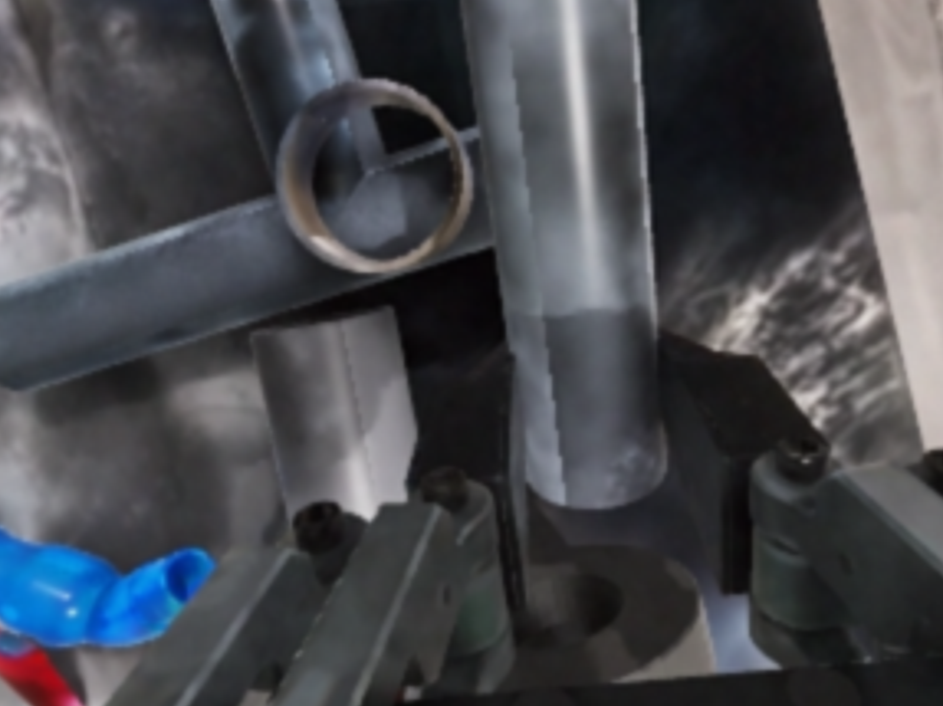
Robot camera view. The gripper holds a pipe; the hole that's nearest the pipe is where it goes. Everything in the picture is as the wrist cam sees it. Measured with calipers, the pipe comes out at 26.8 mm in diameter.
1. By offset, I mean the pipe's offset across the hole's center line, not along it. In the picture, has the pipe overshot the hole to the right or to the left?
It has overshot to the right.

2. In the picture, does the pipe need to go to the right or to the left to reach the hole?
It needs to go to the left.

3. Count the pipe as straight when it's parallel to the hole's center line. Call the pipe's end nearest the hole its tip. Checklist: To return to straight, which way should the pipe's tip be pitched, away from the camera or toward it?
The tip should be pitched 13° toward the camera.

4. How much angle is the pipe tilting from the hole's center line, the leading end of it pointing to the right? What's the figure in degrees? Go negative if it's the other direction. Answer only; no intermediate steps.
-6

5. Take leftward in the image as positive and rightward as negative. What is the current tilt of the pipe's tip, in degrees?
6°

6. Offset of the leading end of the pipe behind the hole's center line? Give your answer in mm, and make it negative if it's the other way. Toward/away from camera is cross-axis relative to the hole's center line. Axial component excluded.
-6.6

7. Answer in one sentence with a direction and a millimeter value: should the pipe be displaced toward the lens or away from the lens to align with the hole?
It should be displaced 6.6 mm away from the lens.
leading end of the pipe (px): [595, 469]
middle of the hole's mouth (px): [557, 608]
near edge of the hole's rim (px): [563, 646]
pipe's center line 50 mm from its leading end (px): [569, 215]
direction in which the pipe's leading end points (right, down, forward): [0.13, 0.94, 0.32]

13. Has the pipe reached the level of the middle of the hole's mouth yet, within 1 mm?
no
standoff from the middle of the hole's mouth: 29.4 mm
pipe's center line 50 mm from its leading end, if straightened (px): [537, 216]
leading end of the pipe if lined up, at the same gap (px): [525, 474]
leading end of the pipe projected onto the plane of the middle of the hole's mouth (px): [628, 609]
